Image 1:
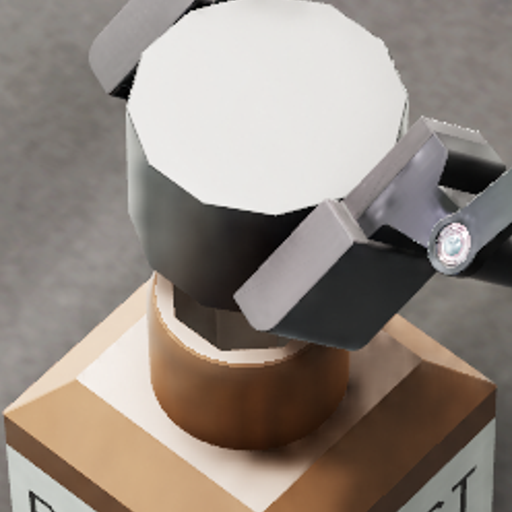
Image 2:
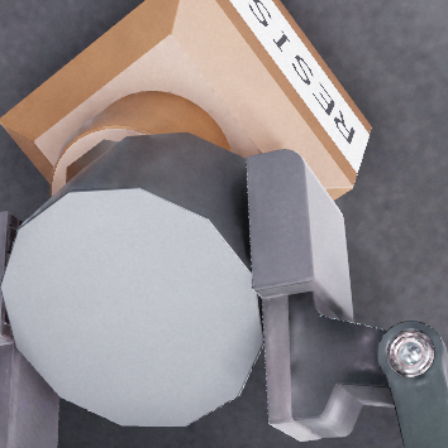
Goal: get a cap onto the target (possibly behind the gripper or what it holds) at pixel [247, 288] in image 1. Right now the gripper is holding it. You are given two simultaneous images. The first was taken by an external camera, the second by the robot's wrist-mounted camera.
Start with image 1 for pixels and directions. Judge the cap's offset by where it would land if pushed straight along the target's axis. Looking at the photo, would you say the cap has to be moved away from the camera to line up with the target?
No

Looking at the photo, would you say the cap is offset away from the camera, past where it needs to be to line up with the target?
Yes

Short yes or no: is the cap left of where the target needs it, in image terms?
No
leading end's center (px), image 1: (266, 207)
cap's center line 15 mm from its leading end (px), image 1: (267, 136)
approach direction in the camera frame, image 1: [0.00, 0.60, 0.80]
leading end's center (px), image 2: (177, 243)
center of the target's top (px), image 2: (124, 202)
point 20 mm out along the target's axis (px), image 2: (75, 256)
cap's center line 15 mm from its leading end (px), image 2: (146, 289)
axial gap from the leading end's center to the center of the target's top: 4 mm
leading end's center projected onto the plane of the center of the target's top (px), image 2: (184, 233)
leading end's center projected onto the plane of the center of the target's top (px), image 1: (266, 225)

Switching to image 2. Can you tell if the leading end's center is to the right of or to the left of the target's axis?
right

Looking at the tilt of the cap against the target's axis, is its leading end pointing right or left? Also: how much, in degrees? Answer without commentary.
0 degrees
